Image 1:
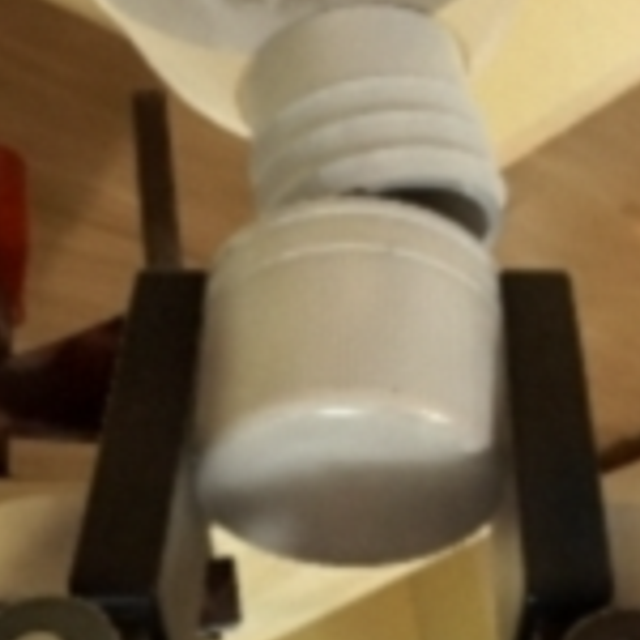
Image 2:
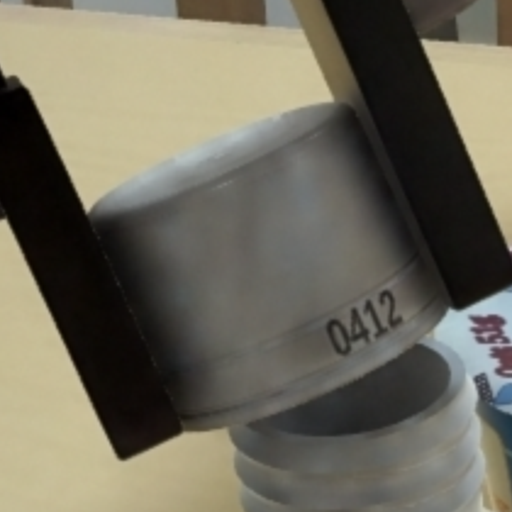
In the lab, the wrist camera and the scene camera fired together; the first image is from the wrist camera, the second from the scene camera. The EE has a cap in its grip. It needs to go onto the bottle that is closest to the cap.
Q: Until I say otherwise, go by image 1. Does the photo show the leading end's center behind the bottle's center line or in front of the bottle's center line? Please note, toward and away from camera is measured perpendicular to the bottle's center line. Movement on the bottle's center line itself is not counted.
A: behind

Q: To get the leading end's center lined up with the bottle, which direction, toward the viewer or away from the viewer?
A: toward

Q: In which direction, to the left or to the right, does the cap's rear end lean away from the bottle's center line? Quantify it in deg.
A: left, 10 degrees

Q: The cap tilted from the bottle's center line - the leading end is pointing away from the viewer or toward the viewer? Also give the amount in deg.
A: away, 17 degrees

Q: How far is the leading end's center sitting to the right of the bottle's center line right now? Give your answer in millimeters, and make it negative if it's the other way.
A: -4.8
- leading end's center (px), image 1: (356, 308)
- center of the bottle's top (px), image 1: (389, 244)
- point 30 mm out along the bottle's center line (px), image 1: (449, 514)
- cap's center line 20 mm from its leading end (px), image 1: (351, 465)
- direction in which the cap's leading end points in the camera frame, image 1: [0.00, -0.77, 0.64]
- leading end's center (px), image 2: (307, 361)
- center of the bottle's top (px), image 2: (348, 384)
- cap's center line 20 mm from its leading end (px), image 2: (230, 186)
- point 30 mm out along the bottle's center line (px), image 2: (309, 124)
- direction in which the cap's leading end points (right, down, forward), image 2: [0.36, 0.90, 0.25]
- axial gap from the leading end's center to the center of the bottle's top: 5.4 mm
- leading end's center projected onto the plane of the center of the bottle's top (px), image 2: (315, 407)
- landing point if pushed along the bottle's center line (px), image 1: (347, 264)
